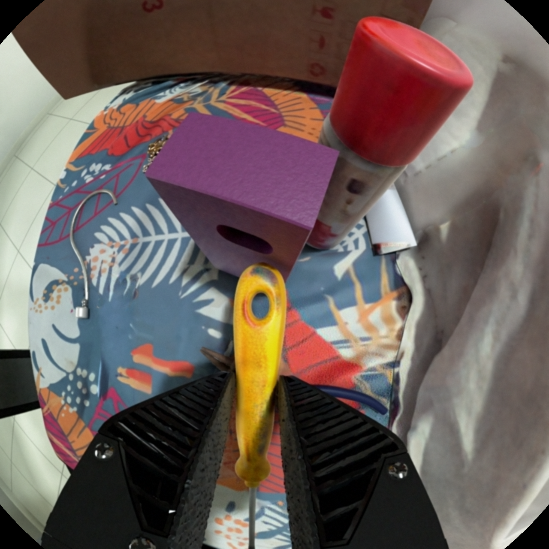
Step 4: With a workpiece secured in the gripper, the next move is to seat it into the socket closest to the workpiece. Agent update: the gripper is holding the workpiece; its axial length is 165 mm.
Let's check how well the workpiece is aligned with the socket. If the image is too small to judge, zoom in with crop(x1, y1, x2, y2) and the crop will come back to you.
crop(100, 140, 390, 430)
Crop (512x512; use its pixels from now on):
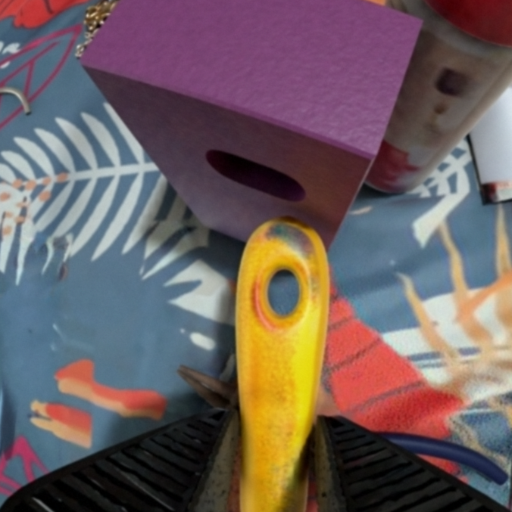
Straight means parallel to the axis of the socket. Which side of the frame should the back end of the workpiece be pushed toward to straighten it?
Left
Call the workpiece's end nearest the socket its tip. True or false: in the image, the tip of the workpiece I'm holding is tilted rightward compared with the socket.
False
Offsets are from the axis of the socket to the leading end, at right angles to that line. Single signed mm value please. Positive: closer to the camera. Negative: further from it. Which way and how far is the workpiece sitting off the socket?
-10.3
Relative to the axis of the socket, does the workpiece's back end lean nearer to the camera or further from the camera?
Further
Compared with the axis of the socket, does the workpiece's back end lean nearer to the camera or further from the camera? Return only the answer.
Further
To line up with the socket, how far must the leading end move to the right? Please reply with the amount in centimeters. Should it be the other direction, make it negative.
-0.90
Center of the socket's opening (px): (255, 176)
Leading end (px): (287, 215)
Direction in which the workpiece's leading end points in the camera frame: [0.05, -0.99, 0.12]
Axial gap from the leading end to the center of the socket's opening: 0.20 cm
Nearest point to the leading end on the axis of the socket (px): (250, 186)
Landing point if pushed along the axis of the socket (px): (290, 207)
